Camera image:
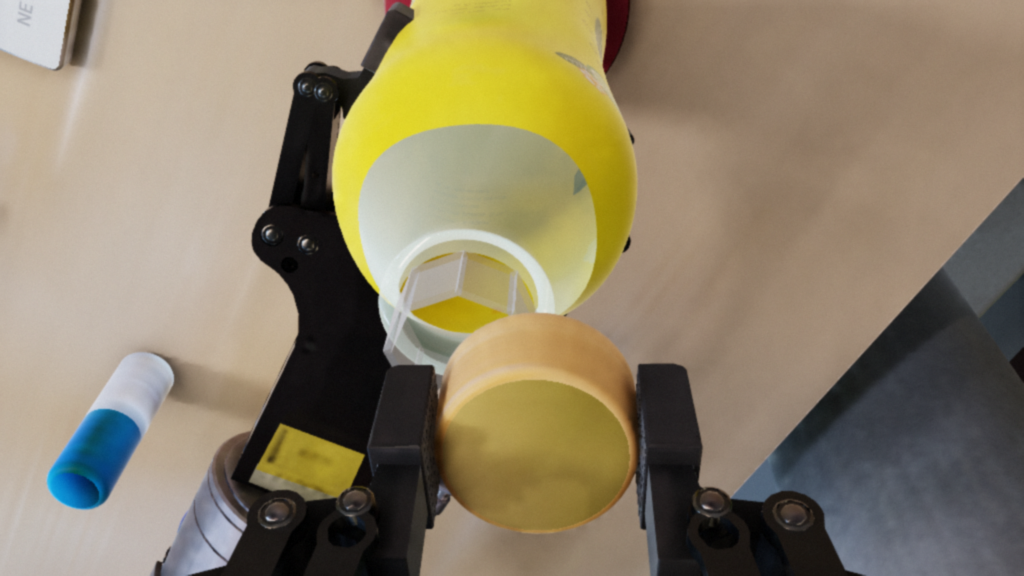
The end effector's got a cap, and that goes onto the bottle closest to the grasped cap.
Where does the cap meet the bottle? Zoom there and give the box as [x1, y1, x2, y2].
[330, 100, 800, 570]
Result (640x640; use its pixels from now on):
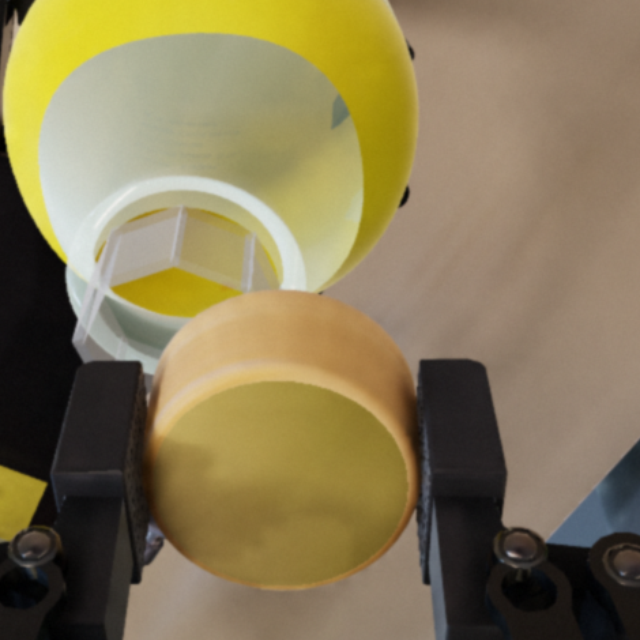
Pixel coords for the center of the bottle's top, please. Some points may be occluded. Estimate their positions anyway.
(177, 345)
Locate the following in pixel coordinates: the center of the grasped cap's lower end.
(282, 403)
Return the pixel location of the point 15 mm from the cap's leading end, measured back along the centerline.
(280, 480)
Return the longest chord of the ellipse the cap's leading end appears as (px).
264 px
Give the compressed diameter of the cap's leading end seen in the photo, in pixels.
220 px
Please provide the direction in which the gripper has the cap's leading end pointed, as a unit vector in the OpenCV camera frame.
[0.04, -0.46, 0.89]
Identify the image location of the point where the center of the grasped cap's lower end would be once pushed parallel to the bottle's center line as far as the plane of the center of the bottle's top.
(284, 361)
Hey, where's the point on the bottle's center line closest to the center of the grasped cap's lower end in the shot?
(171, 386)
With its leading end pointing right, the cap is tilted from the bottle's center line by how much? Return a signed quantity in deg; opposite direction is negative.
0.6
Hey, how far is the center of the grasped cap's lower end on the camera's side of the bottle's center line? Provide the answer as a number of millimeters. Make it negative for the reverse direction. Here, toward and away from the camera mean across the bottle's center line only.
-1
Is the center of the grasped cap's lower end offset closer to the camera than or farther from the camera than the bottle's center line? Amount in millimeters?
farther, 1 mm
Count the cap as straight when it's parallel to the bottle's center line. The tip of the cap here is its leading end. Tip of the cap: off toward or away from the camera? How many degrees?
Away, 4.7°
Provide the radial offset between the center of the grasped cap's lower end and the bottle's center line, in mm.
13 mm
